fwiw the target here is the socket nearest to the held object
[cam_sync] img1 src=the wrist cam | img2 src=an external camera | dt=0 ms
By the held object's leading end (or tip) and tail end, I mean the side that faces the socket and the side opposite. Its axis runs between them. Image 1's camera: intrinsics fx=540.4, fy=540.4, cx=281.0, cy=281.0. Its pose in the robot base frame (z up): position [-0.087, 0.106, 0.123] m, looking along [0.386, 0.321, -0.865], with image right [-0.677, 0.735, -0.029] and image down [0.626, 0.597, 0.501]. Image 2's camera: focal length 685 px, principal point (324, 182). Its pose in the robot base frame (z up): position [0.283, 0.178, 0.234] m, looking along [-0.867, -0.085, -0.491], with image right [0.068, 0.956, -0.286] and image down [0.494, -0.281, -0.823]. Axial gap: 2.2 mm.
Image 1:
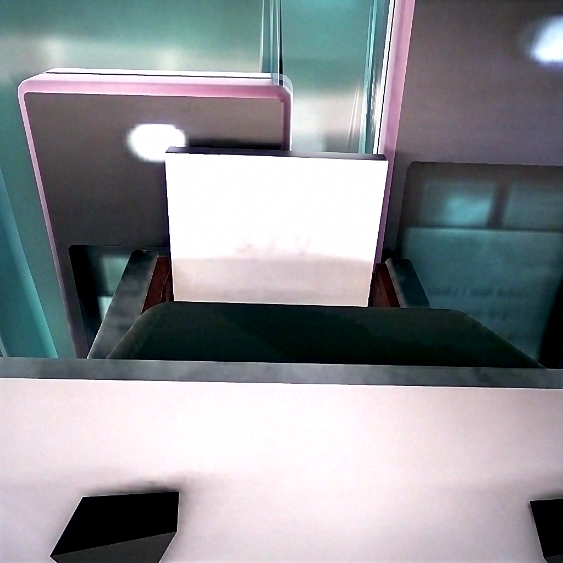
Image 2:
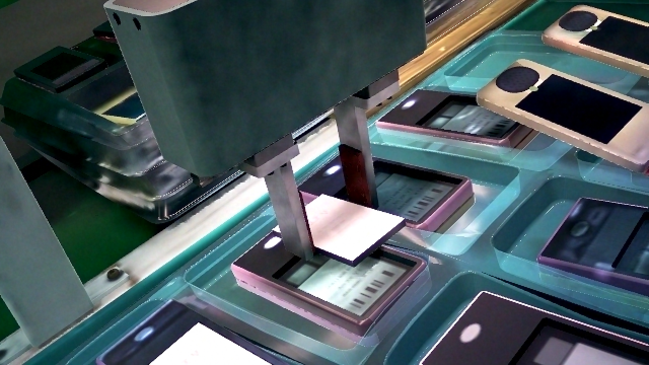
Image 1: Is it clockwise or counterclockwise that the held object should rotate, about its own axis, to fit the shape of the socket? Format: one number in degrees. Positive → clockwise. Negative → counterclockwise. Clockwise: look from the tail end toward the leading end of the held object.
-1
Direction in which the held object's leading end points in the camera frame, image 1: [-0.02, -0.49, 0.87]
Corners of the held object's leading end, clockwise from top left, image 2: (274, 236), (324, 200), (406, 225), (354, 267)
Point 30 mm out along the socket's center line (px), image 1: (150, 467)
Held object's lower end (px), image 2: (338, 230)
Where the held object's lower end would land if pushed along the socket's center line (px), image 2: (339, 233)
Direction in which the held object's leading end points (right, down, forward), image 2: [0.26, 0.85, 0.45]
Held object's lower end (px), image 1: (271, 298)
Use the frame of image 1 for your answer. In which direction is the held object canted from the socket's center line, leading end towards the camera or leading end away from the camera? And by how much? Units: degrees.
1° away
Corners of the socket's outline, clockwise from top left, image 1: (66, 242), (268, 249), (266, 470), (110, 464)
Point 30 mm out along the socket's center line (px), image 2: (325, 224)
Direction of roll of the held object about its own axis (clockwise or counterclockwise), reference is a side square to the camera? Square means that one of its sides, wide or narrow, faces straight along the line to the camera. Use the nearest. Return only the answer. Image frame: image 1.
Clockwise
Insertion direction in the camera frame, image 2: [0.29, 0.82, 0.49]
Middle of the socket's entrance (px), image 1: (179, 370)
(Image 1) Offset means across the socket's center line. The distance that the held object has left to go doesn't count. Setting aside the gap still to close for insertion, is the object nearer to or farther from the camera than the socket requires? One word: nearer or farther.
nearer
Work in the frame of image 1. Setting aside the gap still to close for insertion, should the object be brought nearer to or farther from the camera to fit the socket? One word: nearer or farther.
farther
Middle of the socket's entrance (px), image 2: (341, 269)
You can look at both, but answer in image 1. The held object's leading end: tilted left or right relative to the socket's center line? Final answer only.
Left
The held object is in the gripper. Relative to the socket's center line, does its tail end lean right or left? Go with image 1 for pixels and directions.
Right
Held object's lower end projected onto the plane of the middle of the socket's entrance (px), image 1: (271, 293)
